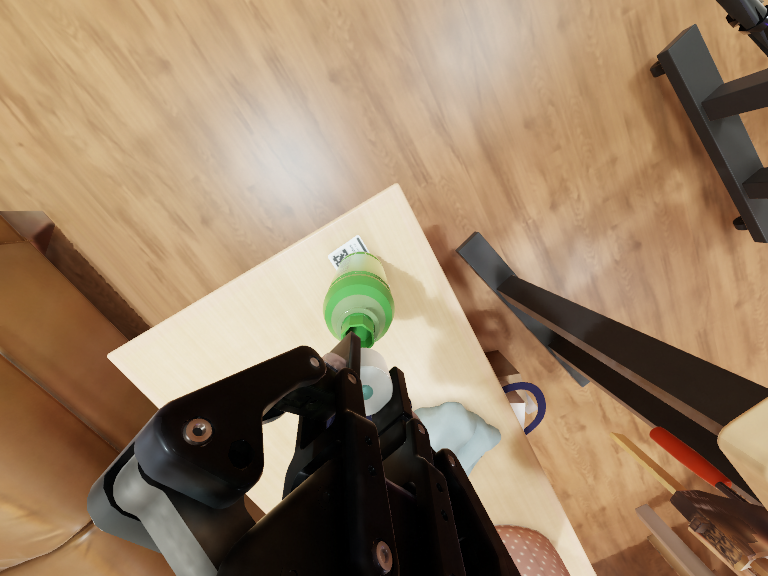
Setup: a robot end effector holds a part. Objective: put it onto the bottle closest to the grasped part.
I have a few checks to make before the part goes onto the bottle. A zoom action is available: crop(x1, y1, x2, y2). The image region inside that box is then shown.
crop(310, 310, 420, 420)
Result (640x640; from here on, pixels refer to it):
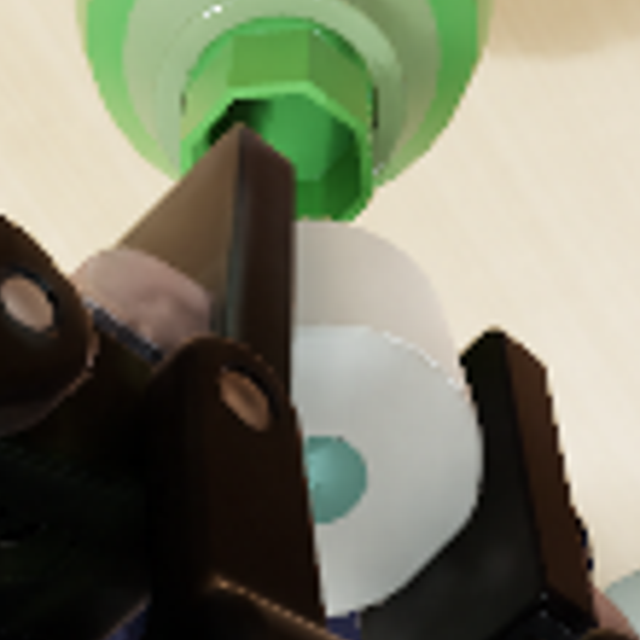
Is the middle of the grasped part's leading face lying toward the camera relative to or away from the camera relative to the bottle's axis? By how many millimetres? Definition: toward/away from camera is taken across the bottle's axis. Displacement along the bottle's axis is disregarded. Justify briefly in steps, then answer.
Leading end at (300, 350), bottle at (277, 171)
Gap along the axis ≈ 35.3 mm
Pushed straight on, it lands at (302, 184)
Its miss has a component of 13.0 px away from the camera
Scale that way ≈ 7.45 px/mm
Offset = 13.0 / 7.45 = 1.7 mm
Answer: away, 1.7 mm
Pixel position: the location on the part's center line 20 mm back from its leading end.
(316, 476)
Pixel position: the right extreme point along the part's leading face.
(447, 345)
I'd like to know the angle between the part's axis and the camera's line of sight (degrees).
32°
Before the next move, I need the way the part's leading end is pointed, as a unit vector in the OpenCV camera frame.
[-0.15, -0.26, 0.95]
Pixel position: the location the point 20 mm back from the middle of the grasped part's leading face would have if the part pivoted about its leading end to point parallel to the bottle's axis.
(298, 480)
